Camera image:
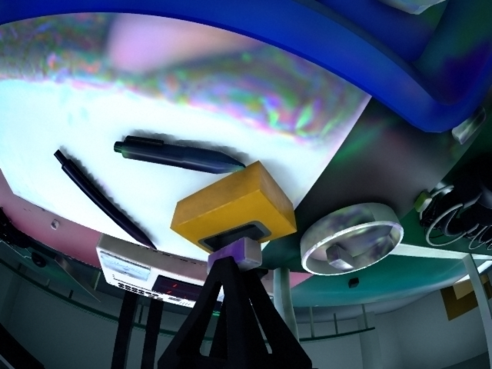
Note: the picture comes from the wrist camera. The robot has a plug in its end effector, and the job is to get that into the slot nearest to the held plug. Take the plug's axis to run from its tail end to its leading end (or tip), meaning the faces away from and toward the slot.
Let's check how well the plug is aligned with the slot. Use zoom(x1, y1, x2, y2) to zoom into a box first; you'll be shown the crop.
zoom(160, 160, 280, 280)
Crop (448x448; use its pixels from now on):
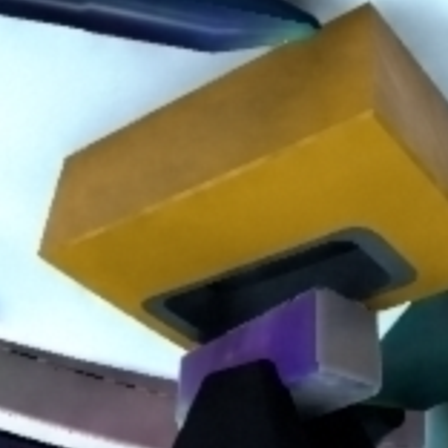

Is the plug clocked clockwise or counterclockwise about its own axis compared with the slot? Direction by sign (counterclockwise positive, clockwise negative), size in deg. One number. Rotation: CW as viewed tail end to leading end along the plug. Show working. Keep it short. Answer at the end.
Across its leading end, its midline runs from (242, 317) to (302, 342)
Matched to the slot, that would run from (248, 315) to (296, 344)
So it's rolled about 11° counterclockwise
=> 11

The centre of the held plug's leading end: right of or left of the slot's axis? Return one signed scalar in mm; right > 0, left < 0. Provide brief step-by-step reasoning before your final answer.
Leading end at (273, 330), slot at (273, 294)
Gap along the axis ≈ 2.3 mm
Pushed straight in, it lands at (274, 319)
Its miss has a component of 2.4 px right
Scale that way ≈ 5.86 px/mm
Offset = 2.4 / 5.86 = 0.4 mm
=> 0.4

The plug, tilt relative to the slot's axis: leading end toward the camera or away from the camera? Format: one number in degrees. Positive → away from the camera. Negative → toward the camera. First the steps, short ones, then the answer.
Leading end at (273, 330)
10 mm back along its center line: (273, 383)
If it were straight, that would be at (270, 382)
The difference has a component of 0.6 px away from the camera
At about 2.41 px/mm, that's 0.6 / 2.41 = 0.2 mm
Its tail end leans asin(0.2 / 10) = 1° that way, so its leading end points toward the camera
=> -1

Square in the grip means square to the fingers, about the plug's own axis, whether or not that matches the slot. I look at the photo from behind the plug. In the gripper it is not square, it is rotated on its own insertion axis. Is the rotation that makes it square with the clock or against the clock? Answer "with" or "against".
with

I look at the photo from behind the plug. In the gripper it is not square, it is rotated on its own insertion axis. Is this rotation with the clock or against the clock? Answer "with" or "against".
against

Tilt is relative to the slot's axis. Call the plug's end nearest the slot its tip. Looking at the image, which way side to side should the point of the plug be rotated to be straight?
Right

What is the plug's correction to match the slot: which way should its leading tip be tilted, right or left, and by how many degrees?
Right, 3 degrees

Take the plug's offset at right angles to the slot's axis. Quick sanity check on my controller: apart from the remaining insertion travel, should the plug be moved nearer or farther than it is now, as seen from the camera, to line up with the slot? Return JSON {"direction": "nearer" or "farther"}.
{"direction": "nearer"}
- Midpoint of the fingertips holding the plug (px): (275, 379)
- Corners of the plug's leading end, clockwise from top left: (177, 350), (319, 277), (379, 305), (236, 372)
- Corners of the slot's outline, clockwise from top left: (156, 302), (346, 235), (399, 282), (214, 339)
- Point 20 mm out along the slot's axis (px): (266, 404)
